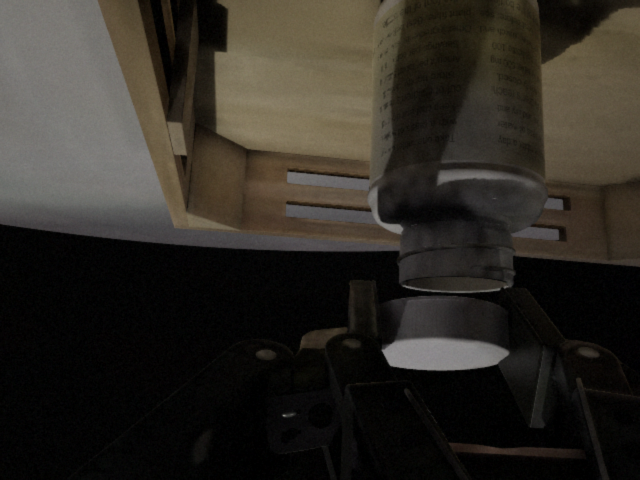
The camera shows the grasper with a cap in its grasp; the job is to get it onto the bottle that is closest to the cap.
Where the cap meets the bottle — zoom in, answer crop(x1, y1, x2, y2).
crop(300, 190, 550, 440)
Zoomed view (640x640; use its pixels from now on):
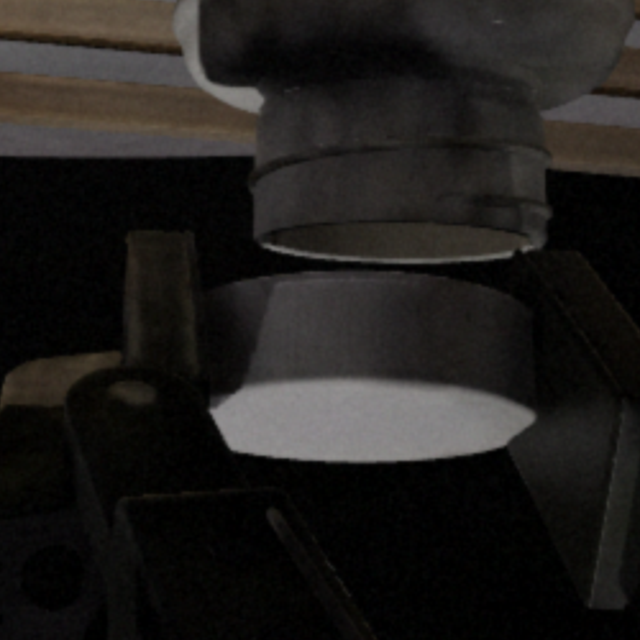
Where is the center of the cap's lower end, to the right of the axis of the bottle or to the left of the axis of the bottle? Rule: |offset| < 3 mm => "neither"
Left
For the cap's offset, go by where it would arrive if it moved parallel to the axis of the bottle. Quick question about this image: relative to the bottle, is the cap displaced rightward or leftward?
It's displaced leftward.
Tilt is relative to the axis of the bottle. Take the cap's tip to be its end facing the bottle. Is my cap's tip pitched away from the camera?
Yes.
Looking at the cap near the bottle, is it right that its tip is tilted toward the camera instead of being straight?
No
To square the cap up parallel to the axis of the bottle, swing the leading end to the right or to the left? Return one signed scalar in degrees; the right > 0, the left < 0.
2.0
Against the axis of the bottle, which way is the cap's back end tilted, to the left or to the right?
Right
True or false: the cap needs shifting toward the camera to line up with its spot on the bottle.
False
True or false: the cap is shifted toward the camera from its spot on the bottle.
True
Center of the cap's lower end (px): [347, 325]
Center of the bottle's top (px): [397, 243]
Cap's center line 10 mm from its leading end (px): [350, 414]
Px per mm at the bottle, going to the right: 8.4
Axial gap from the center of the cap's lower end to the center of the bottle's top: 12 mm
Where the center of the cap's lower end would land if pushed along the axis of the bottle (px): [347, 222]
